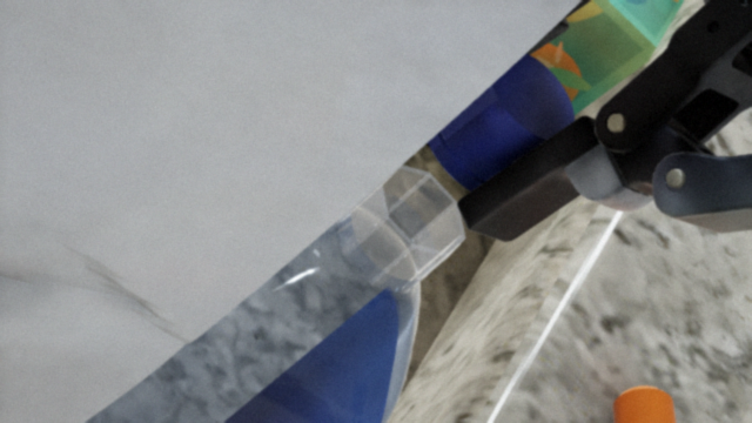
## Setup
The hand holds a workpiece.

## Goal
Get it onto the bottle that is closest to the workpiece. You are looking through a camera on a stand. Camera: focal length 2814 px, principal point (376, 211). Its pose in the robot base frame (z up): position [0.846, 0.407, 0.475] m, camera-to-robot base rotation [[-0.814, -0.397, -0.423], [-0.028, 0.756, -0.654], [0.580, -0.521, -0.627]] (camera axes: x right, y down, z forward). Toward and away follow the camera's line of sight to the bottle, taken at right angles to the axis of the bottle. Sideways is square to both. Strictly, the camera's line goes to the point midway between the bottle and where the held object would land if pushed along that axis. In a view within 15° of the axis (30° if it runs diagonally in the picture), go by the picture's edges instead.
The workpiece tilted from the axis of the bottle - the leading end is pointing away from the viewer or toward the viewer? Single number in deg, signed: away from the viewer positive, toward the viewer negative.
-2.5
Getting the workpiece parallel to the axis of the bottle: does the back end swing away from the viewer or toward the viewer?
Toward
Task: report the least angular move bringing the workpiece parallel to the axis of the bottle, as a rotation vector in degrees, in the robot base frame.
[-2, 2, 0]
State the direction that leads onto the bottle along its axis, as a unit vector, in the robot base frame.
[0.00, 0.00, -1.00]
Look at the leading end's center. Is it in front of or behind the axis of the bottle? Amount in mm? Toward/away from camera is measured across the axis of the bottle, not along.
In front, 4.0 mm
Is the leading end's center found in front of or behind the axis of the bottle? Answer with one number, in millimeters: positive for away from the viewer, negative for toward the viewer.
-4.0
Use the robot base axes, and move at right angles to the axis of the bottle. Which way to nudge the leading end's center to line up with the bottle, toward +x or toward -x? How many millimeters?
-x, 5.0 mm
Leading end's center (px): (472, 146)
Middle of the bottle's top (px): (422, 210)
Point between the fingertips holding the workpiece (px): (447, 156)
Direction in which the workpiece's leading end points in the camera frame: [-0.61, 0.53, 0.59]
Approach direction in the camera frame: [-0.58, 0.52, 0.63]
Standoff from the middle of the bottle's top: 26.5 mm
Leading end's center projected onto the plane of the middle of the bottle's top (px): (404, 206)
